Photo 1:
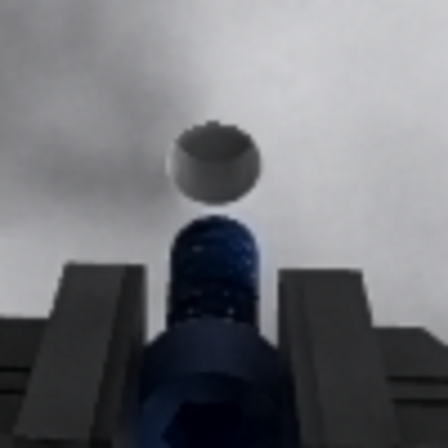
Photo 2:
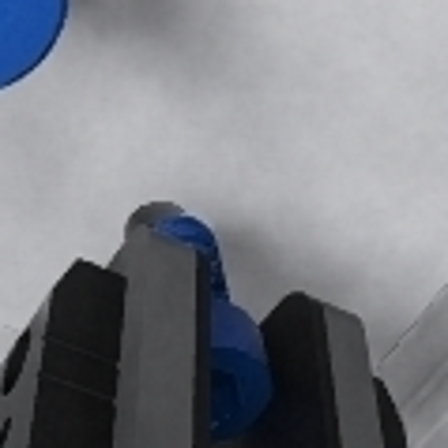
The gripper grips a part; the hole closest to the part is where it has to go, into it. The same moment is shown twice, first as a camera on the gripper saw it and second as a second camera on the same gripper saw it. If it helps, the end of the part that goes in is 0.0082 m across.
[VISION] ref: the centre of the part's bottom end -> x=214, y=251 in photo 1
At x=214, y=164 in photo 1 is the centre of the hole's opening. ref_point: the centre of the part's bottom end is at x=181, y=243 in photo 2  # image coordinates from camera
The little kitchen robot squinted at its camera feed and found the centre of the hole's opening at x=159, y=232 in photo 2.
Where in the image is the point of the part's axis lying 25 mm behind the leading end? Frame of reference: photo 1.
x=209, y=413

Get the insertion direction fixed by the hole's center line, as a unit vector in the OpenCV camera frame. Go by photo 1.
[0.02, -0.41, 0.91]

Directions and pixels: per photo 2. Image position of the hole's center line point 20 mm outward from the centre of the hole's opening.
x=170, y=326

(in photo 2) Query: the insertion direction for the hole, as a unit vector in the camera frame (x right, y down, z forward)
[-0.10, -0.60, 0.79]

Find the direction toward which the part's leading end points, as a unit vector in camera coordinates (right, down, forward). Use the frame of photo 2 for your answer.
[-0.12, -0.59, 0.80]

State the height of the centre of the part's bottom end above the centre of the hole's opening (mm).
9.0 mm

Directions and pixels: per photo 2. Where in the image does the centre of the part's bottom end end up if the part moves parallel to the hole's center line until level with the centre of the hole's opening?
x=175, y=205

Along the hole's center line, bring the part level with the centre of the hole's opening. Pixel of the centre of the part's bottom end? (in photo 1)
x=215, y=204

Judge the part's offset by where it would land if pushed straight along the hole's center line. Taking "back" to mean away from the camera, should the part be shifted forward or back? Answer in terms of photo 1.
forward

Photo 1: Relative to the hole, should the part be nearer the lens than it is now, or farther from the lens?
Nearer

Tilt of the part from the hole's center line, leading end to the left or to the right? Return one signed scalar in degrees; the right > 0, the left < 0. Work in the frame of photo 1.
0
